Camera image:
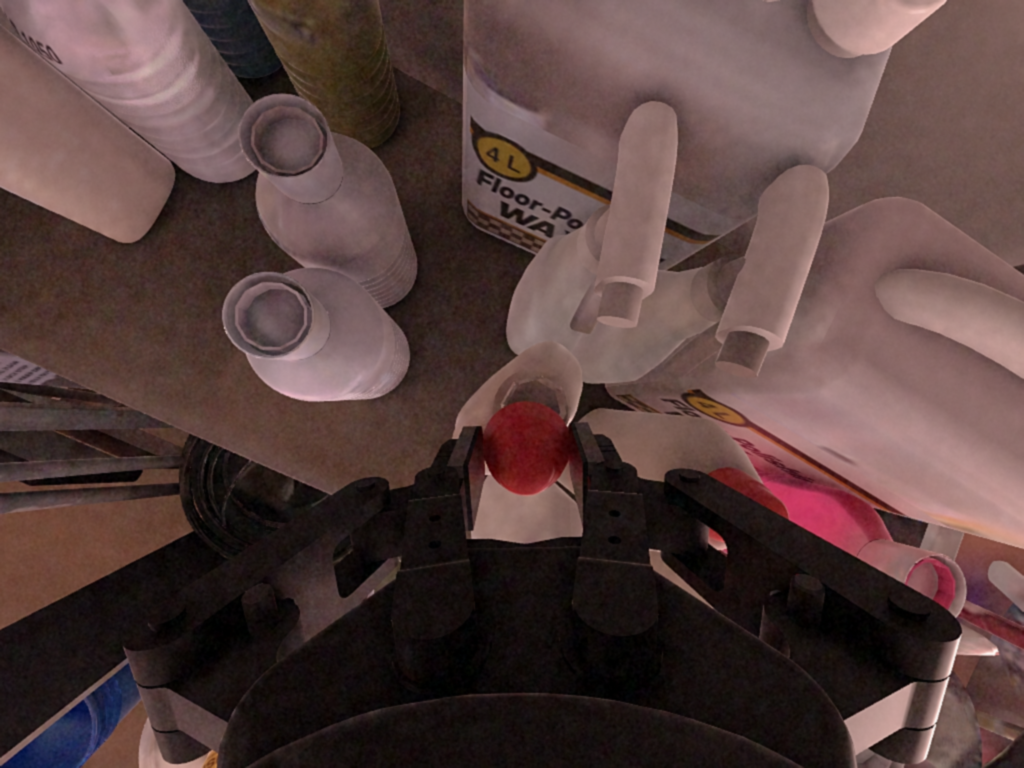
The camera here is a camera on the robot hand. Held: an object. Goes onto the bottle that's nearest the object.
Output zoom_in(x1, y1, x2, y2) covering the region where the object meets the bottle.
zoom_in(420, 330, 650, 560)
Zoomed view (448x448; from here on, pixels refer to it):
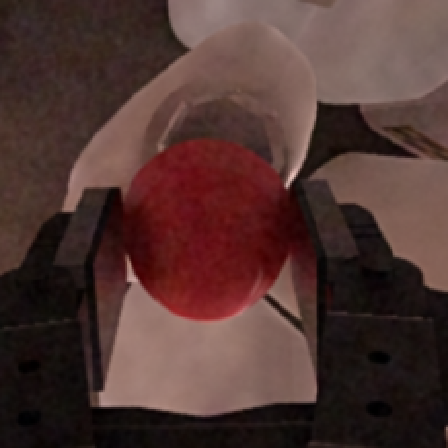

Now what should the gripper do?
Swing the object's back end 10° right and 8° up in the image, pivoting on its leading end. Shift the object 6.1 mm right and 13.8 mm up in the image. Then slide it straight on.

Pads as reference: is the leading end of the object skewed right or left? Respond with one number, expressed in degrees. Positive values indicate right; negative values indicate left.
1
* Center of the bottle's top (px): (227, 153)
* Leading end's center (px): (207, 223)
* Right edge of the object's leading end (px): (294, 226)
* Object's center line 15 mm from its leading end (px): (206, 244)
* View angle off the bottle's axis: 11°
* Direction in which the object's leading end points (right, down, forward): [0.04, -0.12, 0.99]

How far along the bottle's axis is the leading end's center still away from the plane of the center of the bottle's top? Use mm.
Can't tell exactly from nearly end-on: roughly 4 to 23 mm. A look from the side would settle it.
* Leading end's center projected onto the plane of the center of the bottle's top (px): (199, 218)
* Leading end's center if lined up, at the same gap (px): (236, 154)
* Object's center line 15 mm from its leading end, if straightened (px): (219, 233)
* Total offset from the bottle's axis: 15.1 mm
